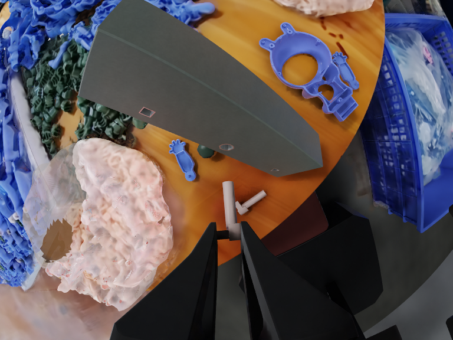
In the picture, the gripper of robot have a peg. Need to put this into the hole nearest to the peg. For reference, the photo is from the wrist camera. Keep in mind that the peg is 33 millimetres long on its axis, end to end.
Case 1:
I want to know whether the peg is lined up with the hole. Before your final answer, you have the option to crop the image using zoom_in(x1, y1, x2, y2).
zoom_in(160, 120, 300, 260)
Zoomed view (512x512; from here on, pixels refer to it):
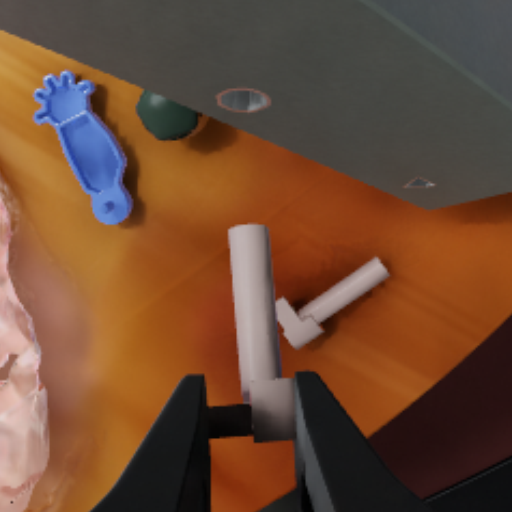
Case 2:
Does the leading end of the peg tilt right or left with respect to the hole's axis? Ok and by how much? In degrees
left, 7°
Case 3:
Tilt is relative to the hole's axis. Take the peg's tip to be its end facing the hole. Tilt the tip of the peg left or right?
Right
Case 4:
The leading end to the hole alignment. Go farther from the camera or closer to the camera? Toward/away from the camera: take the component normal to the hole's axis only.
farther
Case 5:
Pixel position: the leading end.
(248, 229)
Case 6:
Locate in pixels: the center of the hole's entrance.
(243, 100)
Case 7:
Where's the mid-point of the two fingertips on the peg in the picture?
(250, 403)
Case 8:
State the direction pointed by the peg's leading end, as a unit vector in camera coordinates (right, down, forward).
[-0.08, -0.95, 0.32]
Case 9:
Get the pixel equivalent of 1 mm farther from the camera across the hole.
2.6
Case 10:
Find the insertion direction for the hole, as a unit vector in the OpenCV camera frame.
[0.05, -0.94, 0.33]
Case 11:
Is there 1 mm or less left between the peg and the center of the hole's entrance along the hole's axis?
no
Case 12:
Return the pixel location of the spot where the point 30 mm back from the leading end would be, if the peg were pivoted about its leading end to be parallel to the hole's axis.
(238, 424)
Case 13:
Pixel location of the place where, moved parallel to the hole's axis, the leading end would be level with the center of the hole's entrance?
(254, 95)
